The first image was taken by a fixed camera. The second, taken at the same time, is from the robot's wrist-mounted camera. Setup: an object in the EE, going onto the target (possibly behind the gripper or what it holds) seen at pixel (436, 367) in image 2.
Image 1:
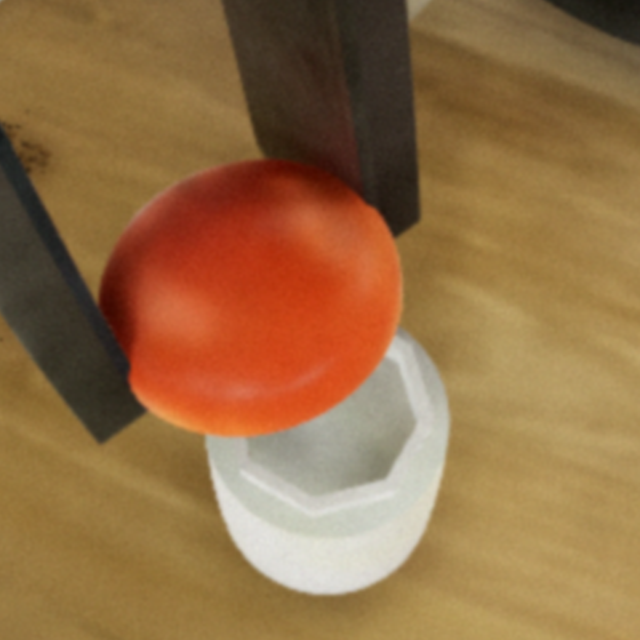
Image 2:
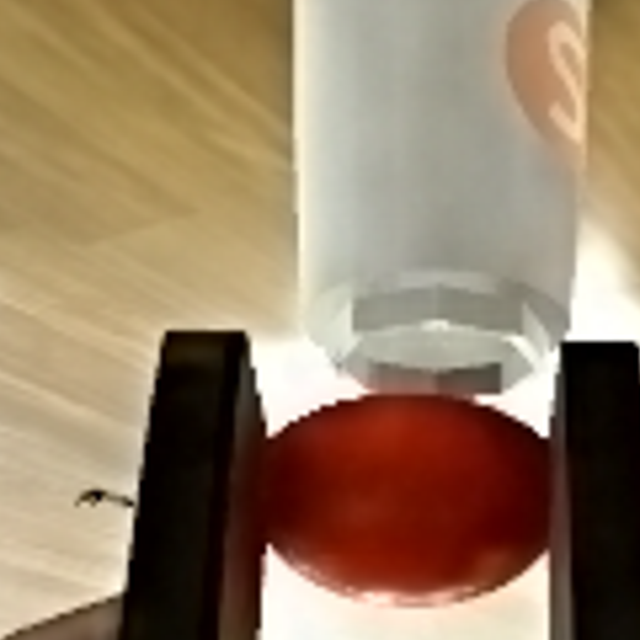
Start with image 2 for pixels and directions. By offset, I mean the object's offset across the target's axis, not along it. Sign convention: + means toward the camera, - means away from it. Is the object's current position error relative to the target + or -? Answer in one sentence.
The error is +.
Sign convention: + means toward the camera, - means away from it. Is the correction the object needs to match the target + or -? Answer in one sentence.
The correction is -.
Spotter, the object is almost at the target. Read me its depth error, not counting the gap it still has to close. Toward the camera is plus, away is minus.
+9.0 mm
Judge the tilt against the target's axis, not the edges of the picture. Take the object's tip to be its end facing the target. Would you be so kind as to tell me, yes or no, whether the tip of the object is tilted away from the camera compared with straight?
Yes
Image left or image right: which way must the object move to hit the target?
Image right
